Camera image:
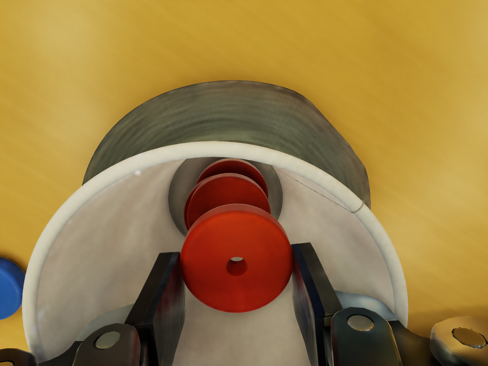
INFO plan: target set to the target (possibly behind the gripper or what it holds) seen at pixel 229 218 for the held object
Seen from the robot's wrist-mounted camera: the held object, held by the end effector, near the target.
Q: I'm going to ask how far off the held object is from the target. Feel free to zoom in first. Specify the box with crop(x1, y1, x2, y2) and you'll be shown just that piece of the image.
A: crop(120, 100, 340, 320)
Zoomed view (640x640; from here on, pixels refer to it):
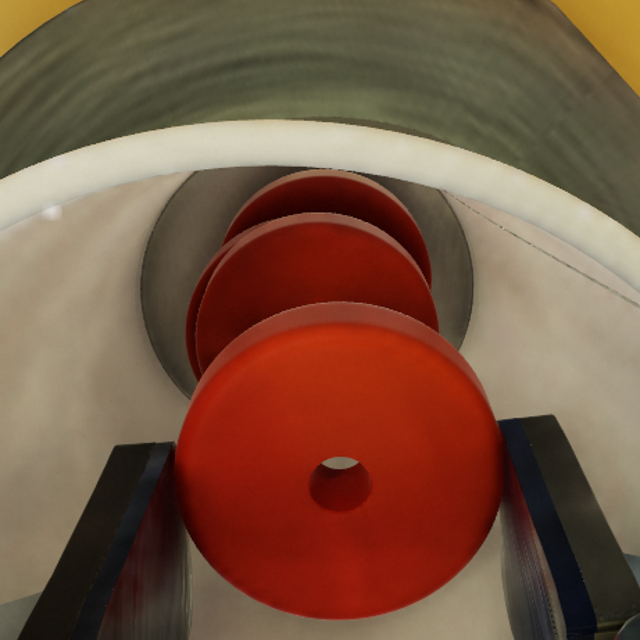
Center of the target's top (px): (318, 344)
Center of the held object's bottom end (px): (339, 442)
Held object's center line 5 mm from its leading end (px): (340, 463)
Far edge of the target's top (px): (319, 456)
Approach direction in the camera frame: [-0.04, -0.26, 0.97]
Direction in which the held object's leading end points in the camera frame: [-0.03, -0.28, 0.96]
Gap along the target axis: 30 mm
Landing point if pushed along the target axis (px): (336, 351)
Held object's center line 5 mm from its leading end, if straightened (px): (340, 462)

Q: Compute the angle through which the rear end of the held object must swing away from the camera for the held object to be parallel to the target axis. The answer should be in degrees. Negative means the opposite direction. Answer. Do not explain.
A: -1

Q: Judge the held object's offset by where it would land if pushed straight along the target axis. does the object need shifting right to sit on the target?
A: no

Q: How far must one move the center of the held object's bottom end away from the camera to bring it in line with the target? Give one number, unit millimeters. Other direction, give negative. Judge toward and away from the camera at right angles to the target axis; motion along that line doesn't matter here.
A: -1
